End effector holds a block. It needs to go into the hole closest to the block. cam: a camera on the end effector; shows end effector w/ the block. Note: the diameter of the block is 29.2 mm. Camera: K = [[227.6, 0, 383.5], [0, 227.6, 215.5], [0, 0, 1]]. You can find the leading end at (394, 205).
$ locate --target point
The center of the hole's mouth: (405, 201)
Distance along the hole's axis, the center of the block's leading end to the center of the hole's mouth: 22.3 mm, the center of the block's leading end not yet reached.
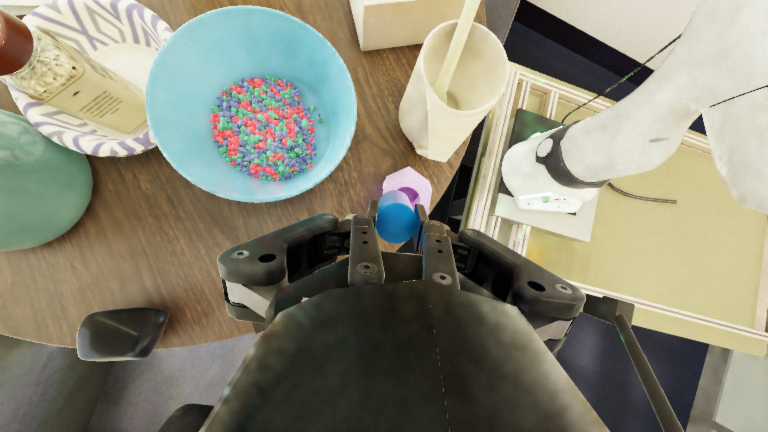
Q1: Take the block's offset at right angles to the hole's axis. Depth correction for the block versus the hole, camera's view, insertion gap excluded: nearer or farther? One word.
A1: farther

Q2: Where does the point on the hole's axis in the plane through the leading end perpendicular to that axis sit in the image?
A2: (405, 208)

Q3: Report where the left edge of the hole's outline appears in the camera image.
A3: (391, 199)

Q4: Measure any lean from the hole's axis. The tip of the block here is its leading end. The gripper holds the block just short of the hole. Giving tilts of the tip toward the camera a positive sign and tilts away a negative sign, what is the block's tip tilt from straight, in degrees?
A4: -8°

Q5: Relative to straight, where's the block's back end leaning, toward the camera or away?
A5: It's leaning toward the camera.

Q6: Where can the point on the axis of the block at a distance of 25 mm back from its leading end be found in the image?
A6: (395, 211)

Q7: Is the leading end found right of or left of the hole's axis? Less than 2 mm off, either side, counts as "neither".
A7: Left

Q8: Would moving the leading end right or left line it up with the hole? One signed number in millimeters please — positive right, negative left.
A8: +10.5

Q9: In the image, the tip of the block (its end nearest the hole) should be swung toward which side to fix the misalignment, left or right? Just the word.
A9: right

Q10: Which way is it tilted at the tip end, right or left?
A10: left

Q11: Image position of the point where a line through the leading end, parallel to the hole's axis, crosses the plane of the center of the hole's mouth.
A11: (395, 198)

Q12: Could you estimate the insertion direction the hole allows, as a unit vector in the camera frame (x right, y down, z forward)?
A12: [0.10, -0.37, 0.92]

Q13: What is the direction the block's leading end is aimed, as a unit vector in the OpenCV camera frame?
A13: [0.03, -0.26, 0.97]
